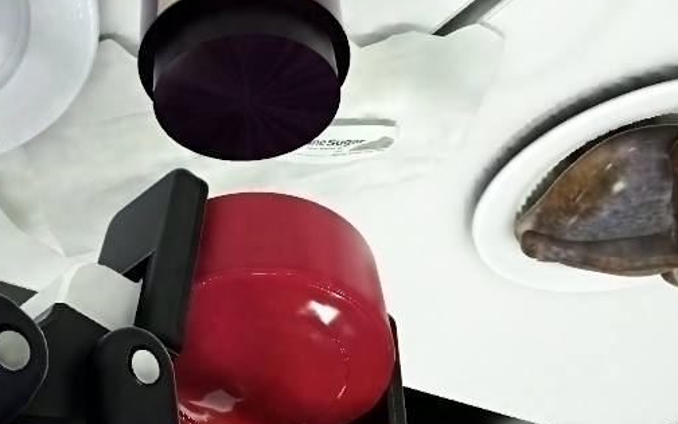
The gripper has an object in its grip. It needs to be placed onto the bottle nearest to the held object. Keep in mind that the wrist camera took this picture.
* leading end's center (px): [252, 289]
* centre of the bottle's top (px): [247, 102]
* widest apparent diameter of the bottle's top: 187 px
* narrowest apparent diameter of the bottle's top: 127 px
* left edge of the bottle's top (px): [152, 109]
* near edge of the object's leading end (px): [245, 190]
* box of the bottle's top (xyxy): [154, 33, 340, 160]
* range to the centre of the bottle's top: 17.2 cm
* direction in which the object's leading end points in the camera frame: [-0.07, -0.52, 0.85]
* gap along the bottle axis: 41 mm
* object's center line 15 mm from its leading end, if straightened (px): [256, 363]
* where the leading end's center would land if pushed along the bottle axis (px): [242, 130]
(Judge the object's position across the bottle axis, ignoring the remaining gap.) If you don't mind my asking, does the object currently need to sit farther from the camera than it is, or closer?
closer
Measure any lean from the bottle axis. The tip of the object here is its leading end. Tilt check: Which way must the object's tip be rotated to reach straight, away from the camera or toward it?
The tip must be rotated 15.6° toward the camera.
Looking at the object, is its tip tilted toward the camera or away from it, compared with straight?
away
